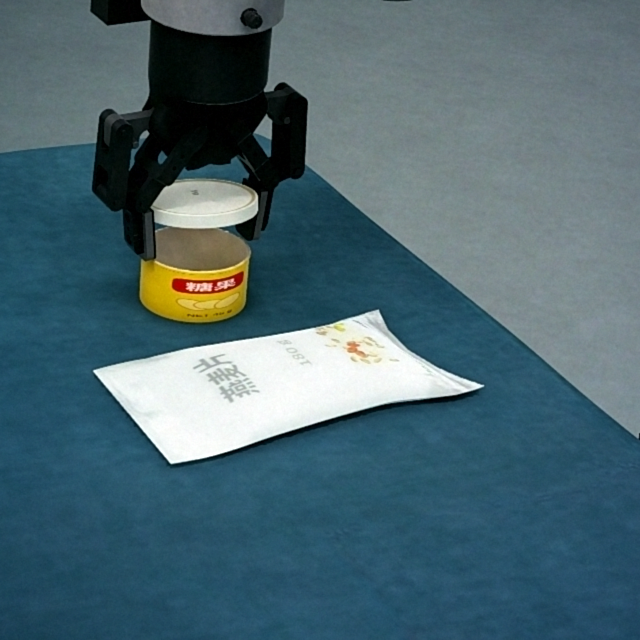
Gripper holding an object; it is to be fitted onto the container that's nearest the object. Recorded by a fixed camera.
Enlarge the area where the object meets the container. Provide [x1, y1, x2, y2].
[80, 80, 320, 320]
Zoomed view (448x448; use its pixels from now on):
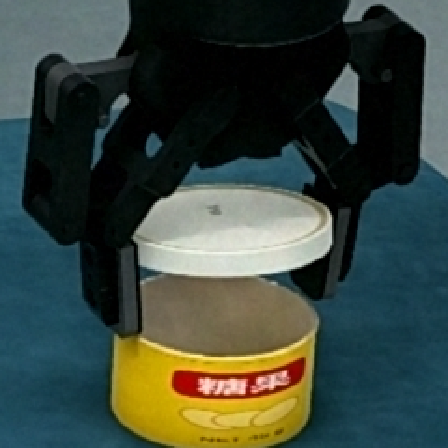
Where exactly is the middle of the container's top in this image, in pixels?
[216, 313]
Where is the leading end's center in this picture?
[223, 241]
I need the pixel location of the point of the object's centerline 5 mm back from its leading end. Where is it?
[223, 228]
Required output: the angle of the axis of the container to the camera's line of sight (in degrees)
64.4 degrees
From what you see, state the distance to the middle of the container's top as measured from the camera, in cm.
130.8 cm
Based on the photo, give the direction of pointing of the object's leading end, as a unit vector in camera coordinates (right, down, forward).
[-0.01, 0.93, 0.37]
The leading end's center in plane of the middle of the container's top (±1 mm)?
No
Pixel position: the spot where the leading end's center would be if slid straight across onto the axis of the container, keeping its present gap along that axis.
[221, 240]
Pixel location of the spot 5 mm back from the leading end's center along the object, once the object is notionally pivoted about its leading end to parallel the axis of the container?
[224, 228]
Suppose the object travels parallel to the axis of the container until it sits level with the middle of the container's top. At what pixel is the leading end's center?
[218, 314]
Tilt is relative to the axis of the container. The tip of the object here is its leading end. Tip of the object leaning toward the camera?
Yes
